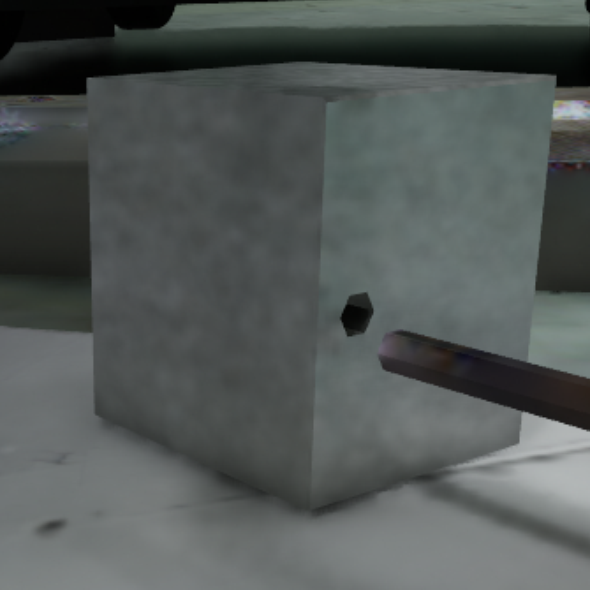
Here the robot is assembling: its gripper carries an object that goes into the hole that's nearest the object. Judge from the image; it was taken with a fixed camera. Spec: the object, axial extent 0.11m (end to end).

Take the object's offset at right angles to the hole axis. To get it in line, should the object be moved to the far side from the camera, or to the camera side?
To the camera side, 0.9 mm.

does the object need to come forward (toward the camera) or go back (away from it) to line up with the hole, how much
forward, 0.9 mm

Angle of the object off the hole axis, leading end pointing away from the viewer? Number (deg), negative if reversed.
0

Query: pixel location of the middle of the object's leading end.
(391, 349)

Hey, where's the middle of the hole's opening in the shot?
(357, 314)

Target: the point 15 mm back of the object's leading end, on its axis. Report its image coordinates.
(487, 376)

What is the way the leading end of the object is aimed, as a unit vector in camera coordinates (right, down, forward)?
[-0.56, -0.27, 0.78]

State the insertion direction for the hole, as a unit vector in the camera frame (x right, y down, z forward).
[-0.55, -0.28, 0.78]

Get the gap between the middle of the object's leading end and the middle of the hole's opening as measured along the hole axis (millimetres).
6.5

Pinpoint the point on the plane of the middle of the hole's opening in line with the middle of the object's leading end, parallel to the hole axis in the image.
(354, 339)

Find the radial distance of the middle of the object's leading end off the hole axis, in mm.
3.3

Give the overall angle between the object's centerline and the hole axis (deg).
0
